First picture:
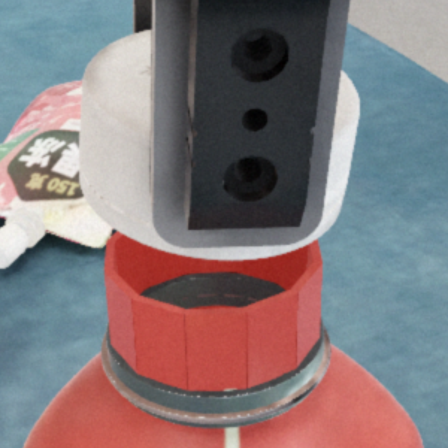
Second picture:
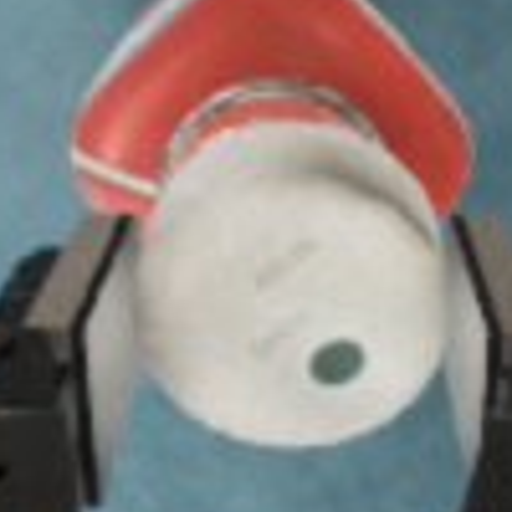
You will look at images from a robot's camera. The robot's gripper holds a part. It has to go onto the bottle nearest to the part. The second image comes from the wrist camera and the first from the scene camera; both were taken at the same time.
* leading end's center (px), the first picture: (210,184)
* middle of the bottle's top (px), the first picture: (211,251)
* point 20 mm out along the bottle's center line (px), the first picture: (208,138)
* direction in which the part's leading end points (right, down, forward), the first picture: [-0.06, 0.79, 0.61]
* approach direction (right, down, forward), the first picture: [0.07, 0.83, 0.56]
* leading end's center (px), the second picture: (294,258)
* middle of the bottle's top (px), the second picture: (279,230)
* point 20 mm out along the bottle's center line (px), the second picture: (284,278)
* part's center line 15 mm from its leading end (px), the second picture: (291,311)
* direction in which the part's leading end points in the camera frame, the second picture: [-0.01, -0.26, 0.97]
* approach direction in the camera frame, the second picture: [-0.08, -0.14, 0.99]
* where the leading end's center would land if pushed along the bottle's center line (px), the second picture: (290,232)
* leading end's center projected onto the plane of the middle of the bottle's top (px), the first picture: (211,246)
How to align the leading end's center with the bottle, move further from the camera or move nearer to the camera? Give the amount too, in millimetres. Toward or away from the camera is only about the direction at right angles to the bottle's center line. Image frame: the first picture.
nearer, 1.6 mm
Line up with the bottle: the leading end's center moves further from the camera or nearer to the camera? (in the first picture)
nearer
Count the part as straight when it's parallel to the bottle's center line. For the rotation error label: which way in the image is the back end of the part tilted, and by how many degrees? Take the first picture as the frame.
Right, 7°
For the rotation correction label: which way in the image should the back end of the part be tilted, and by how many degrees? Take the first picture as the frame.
Left, 7°
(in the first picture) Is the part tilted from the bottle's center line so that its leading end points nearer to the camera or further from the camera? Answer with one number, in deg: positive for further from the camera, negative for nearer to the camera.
+3
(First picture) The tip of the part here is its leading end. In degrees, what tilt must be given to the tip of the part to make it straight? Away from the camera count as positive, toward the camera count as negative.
-3°
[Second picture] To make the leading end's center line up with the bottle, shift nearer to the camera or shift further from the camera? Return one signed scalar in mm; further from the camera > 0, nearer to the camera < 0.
-0.4
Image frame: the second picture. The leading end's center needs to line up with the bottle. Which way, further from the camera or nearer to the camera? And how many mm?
nearer, 0.4 mm
